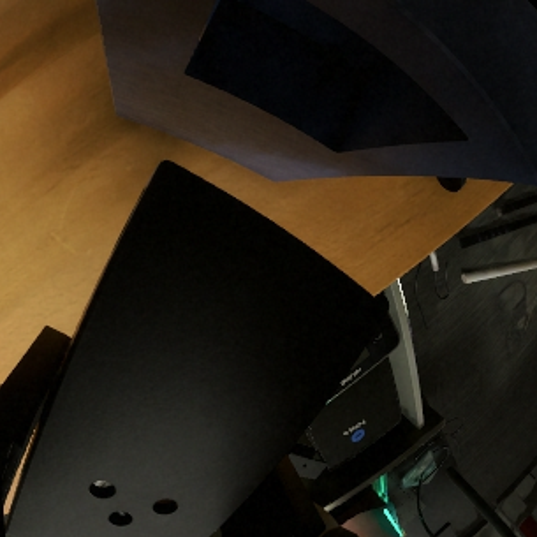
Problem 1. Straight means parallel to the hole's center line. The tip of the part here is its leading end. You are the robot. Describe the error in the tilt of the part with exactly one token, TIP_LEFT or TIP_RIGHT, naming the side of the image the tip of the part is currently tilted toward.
TIP_RIGHT
